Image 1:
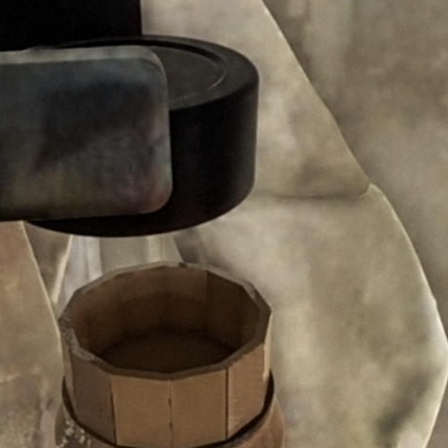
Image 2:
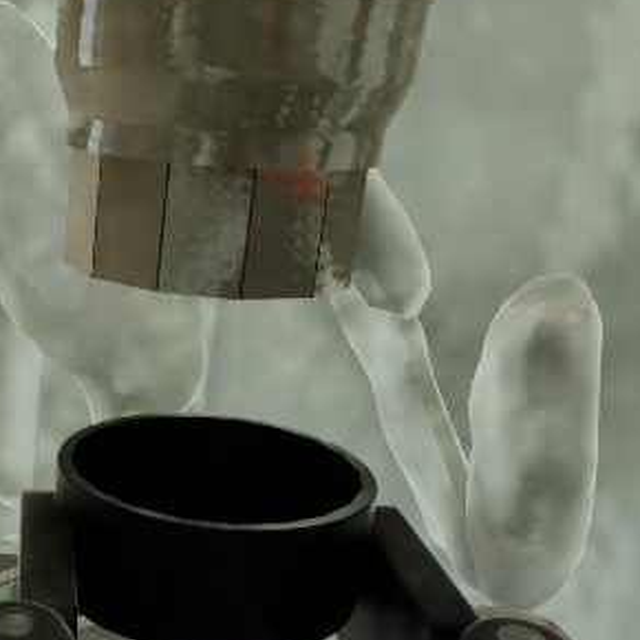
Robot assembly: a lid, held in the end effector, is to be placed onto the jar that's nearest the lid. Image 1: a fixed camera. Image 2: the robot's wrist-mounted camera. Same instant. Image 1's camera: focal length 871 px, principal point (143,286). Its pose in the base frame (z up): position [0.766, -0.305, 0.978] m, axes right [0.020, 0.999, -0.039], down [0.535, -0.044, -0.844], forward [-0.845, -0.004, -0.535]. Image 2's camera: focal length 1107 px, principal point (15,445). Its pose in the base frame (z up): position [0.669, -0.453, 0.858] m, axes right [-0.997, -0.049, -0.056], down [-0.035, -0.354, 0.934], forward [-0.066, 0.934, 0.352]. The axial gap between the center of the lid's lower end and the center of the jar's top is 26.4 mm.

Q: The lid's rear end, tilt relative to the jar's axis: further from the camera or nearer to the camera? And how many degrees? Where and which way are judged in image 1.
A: further, 1.3°
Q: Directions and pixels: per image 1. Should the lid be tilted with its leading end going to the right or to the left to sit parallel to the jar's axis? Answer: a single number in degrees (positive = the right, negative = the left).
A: 0.4
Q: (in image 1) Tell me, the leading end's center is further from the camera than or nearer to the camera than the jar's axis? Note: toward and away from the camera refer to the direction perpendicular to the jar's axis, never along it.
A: further
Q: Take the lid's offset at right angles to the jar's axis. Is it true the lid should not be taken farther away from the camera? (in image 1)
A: Yes
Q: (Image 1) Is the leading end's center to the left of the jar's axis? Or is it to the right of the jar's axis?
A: left
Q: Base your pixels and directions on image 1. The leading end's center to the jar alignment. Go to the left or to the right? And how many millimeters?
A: right, 6.2 mm
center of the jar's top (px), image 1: (164,313)
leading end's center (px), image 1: (123,177)
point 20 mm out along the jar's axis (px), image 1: (161,217)
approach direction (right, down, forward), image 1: [0.04, 0.84, 0.54]
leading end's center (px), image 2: (214,463)
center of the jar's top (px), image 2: (205,269)
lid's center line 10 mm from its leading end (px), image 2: (207,527)
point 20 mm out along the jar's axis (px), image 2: (189,406)
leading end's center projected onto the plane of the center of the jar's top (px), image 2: (237,279)
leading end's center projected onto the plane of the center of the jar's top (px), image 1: (131,306)
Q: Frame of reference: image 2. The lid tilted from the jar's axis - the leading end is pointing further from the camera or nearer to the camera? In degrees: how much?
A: nearer, 0.7°
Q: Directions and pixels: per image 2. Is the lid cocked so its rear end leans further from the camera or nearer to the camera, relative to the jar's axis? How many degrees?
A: further, 0.7°
